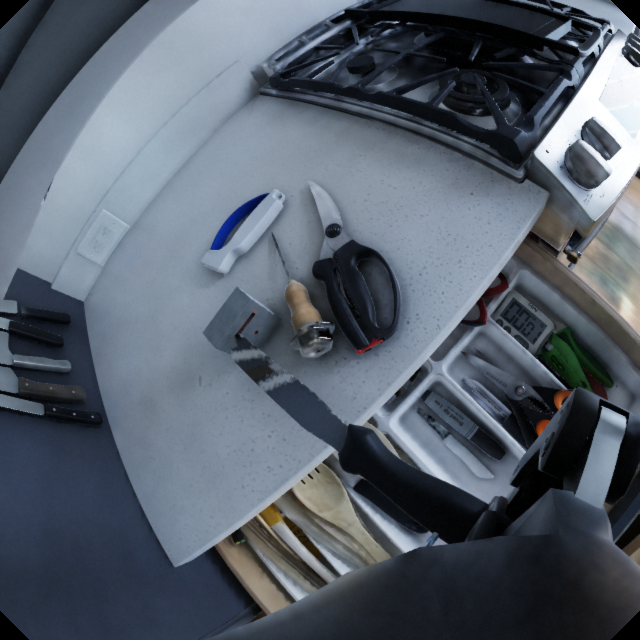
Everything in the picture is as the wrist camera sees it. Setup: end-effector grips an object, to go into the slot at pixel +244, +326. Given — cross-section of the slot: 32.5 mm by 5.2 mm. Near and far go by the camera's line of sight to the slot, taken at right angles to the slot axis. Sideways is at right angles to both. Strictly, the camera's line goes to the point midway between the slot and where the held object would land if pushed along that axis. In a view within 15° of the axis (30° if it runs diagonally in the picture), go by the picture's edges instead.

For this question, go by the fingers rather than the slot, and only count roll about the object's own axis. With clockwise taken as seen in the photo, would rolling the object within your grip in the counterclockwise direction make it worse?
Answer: Yes

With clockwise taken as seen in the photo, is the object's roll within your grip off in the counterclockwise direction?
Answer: Yes

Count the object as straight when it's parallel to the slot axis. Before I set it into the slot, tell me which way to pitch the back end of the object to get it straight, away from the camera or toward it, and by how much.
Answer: Away from the camera by 13°

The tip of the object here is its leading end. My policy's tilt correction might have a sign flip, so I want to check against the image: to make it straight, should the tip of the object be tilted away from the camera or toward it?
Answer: The tip should be tilted toward the camera.

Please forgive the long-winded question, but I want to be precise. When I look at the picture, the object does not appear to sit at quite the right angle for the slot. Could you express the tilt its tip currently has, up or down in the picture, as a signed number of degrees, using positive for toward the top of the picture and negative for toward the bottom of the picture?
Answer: -3°

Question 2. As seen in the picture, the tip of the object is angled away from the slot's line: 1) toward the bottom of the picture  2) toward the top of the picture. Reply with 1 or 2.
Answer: 1

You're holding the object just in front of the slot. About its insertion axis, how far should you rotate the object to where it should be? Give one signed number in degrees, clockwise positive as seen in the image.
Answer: +25°

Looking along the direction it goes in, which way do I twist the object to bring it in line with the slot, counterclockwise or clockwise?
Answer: Twist it 25° clockwise.

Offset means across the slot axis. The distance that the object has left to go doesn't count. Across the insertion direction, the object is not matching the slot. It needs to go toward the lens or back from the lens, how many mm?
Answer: Back from the lens, 4 mm.

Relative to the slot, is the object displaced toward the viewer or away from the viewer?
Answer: Toward the viewer

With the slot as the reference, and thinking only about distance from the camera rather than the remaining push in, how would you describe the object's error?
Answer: Closer to the camera than the target

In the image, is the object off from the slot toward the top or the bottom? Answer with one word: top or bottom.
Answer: bottom
